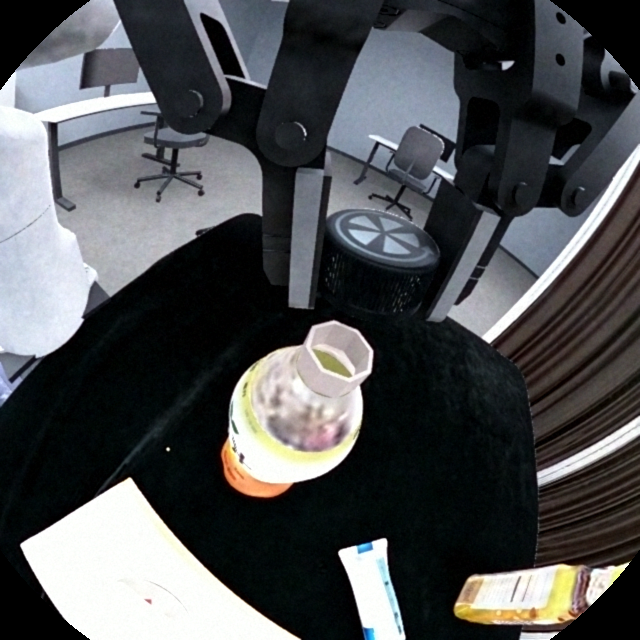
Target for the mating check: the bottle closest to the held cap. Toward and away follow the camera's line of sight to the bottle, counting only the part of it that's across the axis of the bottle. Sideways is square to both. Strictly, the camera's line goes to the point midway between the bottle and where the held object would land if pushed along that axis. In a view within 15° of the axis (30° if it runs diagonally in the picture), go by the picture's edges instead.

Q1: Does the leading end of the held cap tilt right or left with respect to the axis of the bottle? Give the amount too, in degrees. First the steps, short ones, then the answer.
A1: Leading end at (369, 281)
10 mm back along its center line: (378, 252)
If it were straight, that would be at (385, 254)
The difference has a component of 7.1 px left
At about 3.79 px/mm, that's 7.1 / 3.79 = 1.9 mm
Its back end leans asin(1.9 / 10) = 11° that way, so its leading end points right
So: Right, 11°
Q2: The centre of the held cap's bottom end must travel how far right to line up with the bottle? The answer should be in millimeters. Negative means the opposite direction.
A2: 4.2
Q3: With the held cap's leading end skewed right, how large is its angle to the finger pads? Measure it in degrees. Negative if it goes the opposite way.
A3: 0
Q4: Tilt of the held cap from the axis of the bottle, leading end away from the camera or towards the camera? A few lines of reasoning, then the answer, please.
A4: If it were straight, the held cap would be seen about 59° from end-on
It's seen about 53° from end-on
Its back end leans 59 - 53 = 6° towards the camera, so its leading end points away from the camera
So: Away
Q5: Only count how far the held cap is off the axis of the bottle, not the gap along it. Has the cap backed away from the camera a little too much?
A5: Yes
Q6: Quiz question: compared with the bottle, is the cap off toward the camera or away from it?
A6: Away from it
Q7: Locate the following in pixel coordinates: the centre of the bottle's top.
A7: (341, 349)
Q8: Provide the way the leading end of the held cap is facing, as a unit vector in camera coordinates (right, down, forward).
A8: [-0.13, 0.67, 0.73]
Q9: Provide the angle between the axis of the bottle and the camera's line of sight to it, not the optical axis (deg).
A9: 44°
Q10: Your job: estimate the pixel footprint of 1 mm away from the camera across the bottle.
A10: 2.1
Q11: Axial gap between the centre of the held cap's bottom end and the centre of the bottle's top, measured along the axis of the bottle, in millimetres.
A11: 27.5 mm
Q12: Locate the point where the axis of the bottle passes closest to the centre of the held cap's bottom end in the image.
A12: (379, 292)
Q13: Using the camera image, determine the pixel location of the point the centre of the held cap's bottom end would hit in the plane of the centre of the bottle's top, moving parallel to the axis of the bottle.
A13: (333, 339)
